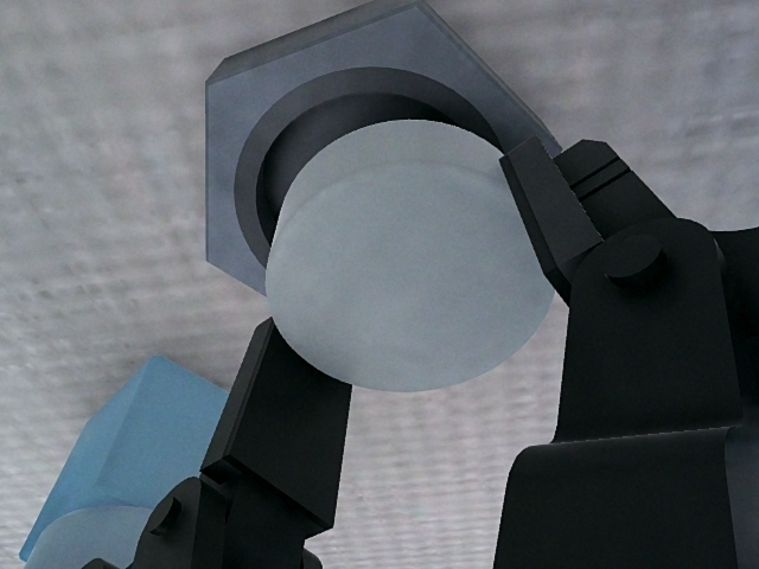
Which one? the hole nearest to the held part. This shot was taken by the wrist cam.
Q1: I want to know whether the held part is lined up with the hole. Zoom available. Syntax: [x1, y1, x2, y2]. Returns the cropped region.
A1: [210, 0, 680, 470]
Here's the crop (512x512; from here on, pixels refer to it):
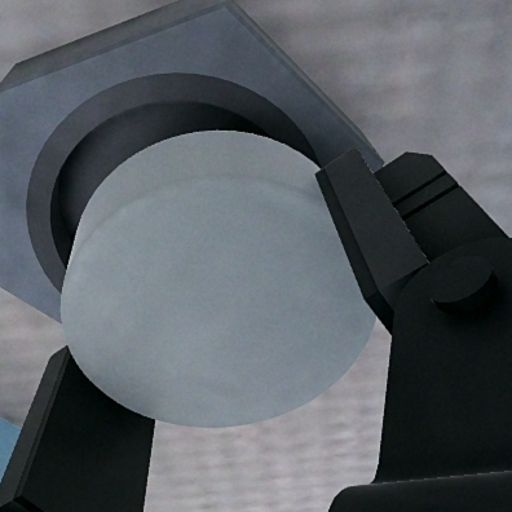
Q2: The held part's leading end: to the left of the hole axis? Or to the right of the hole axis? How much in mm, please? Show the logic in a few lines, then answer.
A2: Leading end at [213, 263], hole at [177, 228]
Gap along the axis ≈ 18.1 mm
Pushed straight in, it lands at [207, 216]
Its miss has a component of 31.0 px to the right
Scale that way ≈ 4.76 px/mm
Offset = 31.0 / 4.76 = 6.5 mm
=> Right, 6.5 mm
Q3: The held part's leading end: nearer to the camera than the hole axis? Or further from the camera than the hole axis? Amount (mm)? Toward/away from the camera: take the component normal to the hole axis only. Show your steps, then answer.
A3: Leading end at [213, 263], hole at [177, 228]
Gap along the axis ≈ 18.1 mm
Pushed straight in, it lands at [207, 216]
Its miss has a component of 10.2 px nearer to the camera
Scale that way ≈ 4.22 px/mm
Offset = 10.2 / 4.22 = 2.4 mm
=> Nearer, 2.4 mm
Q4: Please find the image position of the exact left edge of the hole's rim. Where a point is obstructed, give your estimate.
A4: [52, 237]
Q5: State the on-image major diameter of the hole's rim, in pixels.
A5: 254 px
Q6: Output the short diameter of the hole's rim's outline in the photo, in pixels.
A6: 225 px
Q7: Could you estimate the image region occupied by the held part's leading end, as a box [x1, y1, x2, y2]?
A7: [75, 128, 350, 363]
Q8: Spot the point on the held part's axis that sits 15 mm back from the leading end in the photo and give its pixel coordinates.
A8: [218, 313]
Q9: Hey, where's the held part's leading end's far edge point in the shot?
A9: [217, 363]
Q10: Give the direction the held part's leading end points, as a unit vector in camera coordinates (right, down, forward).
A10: [-0.02, -0.62, 0.79]
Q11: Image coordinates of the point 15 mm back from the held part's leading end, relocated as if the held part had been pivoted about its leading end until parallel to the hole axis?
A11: [218, 312]
